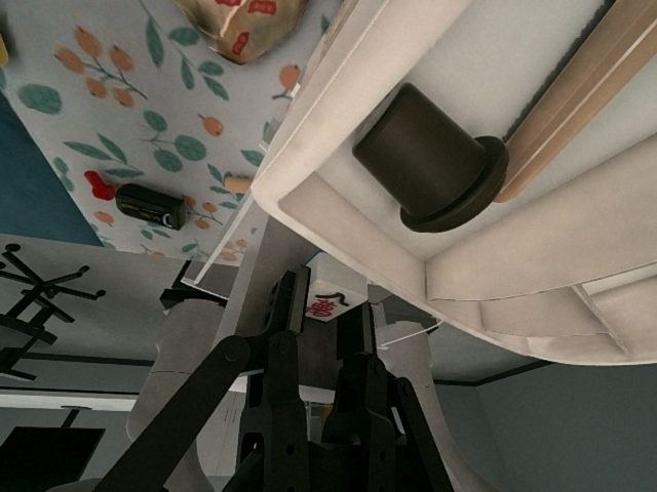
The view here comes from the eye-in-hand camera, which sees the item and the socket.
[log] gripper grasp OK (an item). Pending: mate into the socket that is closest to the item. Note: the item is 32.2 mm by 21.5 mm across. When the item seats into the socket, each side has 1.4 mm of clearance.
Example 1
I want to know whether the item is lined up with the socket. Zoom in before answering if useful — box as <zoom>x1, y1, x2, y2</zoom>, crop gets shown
<zoom>250, 230, 380, 360</zoom>
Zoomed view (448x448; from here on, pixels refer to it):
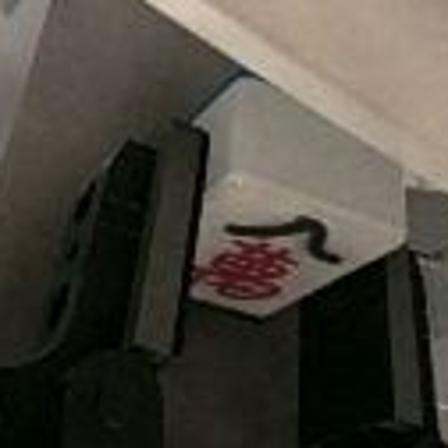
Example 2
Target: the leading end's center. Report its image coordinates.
(196, 244)
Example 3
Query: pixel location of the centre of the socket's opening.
(194, 244)
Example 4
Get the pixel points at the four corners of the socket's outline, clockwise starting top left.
(124, 160), (265, 219), (264, 328), (105, 274)
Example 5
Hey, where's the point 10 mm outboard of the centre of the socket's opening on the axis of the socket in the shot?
(224, 223)
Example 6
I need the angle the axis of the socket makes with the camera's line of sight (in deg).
42 degrees
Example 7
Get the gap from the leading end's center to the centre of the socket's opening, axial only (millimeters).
2.2 mm
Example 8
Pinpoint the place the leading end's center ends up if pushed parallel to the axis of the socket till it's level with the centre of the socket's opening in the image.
(190, 249)
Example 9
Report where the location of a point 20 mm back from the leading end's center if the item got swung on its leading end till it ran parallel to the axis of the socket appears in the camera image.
(261, 201)
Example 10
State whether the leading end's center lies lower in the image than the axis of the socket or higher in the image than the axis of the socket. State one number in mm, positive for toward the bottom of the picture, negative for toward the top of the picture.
0.4
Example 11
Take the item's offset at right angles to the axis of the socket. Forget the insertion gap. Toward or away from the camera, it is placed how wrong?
Too much toward the camera
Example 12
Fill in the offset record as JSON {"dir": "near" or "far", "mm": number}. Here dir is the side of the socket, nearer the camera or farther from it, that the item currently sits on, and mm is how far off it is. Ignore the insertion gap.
{"dir": "near", "mm": 1.5}
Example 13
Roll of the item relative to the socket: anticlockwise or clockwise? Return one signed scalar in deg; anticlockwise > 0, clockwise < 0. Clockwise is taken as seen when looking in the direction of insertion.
0
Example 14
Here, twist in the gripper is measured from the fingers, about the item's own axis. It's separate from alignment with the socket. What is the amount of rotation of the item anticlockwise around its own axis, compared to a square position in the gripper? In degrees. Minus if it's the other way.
1
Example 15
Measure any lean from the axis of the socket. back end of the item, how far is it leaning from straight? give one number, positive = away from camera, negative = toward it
-7°
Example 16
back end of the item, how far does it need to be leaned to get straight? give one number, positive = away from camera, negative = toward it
+7°
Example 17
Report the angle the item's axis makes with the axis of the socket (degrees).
7 degrees
